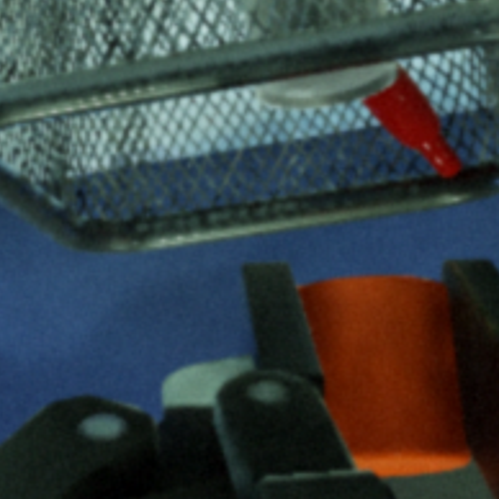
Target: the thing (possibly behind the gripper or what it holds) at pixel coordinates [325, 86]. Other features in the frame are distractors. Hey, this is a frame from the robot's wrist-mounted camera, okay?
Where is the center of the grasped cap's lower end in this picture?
x=359, y=298
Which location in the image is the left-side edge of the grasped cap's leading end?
x=270, y=304
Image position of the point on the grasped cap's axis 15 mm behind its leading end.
x=369, y=397
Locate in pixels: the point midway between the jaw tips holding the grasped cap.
x=361, y=324
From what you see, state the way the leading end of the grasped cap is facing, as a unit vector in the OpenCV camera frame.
[-0.02, -0.93, 0.37]
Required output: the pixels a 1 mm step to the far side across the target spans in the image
2.0
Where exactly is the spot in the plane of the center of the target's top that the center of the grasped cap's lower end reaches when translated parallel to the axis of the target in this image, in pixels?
x=324, y=78
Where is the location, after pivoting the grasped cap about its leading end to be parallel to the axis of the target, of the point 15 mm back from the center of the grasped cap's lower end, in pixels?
x=375, y=398
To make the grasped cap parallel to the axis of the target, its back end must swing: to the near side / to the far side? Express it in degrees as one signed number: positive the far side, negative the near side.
5
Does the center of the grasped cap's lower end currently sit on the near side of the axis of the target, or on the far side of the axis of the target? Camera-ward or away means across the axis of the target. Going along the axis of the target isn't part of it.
near side
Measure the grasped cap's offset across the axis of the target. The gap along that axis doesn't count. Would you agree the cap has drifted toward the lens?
Yes
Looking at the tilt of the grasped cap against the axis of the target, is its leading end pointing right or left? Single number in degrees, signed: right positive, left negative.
3
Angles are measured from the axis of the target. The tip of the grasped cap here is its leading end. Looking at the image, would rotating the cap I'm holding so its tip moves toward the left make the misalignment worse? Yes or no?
No
